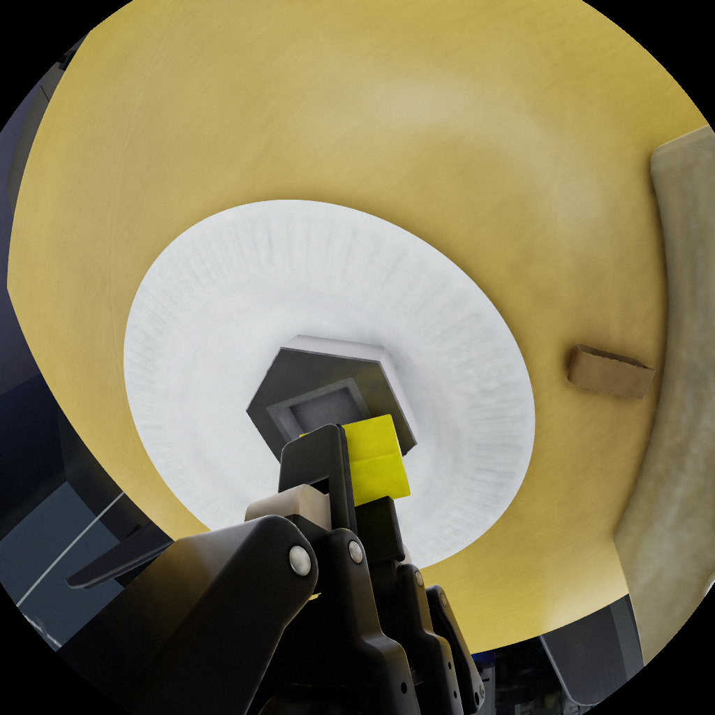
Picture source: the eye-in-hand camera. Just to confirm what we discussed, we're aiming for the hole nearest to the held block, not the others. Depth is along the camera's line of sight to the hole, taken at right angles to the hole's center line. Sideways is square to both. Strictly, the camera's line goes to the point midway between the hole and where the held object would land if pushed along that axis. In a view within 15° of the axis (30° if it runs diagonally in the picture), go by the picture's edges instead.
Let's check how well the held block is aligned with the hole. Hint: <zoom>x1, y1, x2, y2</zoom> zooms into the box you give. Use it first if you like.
<zoom>220, 280, 520, 580</zoom>
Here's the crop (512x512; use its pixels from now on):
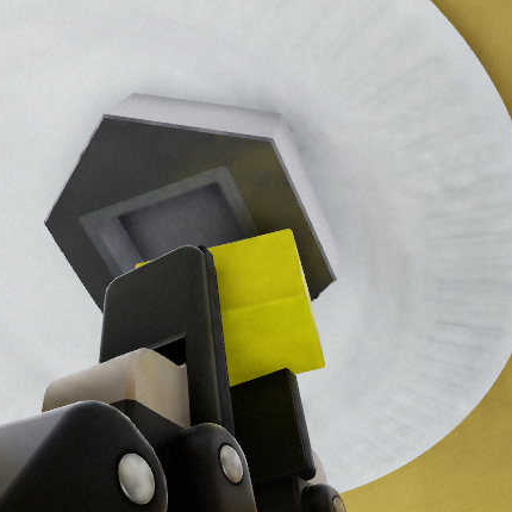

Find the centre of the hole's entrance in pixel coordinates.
(179,254)

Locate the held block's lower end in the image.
(228,286)

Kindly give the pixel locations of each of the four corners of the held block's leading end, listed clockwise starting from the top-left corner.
(134,262), (290,226), (312,305), (178,334)

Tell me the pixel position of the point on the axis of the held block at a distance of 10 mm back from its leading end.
(231,324)

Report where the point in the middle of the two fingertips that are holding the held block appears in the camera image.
(200,309)

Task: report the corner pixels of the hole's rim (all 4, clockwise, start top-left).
(92,223), (217,180), (270,283), (149,312)

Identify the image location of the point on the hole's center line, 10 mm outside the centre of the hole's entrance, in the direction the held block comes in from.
(166,279)

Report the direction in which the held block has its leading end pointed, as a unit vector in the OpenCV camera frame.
[-0.06, -0.52, 0.85]

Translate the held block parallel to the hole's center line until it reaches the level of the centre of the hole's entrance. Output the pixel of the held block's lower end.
(238,259)

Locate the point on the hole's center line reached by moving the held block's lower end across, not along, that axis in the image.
(165,280)

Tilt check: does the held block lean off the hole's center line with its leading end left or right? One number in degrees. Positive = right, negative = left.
-18

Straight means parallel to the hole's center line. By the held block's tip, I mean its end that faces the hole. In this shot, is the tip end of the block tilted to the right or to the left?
It's tilted to the left.

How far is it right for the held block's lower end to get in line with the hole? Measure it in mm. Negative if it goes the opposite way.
-13

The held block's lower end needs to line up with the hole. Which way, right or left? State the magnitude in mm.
13 mm left

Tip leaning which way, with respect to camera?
Toward the camera.

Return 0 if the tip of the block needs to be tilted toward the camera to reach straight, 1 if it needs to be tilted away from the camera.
1

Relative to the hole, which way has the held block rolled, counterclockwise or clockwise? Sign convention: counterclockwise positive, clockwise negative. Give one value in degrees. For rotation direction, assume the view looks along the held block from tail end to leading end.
-11

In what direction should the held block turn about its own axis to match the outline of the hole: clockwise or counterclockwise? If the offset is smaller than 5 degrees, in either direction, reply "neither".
counterclockwise

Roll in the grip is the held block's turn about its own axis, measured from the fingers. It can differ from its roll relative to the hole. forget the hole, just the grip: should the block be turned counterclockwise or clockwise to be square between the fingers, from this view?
counterclockwise

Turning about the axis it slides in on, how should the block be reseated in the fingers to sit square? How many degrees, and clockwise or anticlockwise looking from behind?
15 degrees anticlockwise

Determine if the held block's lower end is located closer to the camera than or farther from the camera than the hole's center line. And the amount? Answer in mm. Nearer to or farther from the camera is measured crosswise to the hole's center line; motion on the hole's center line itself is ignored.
6 mm closer
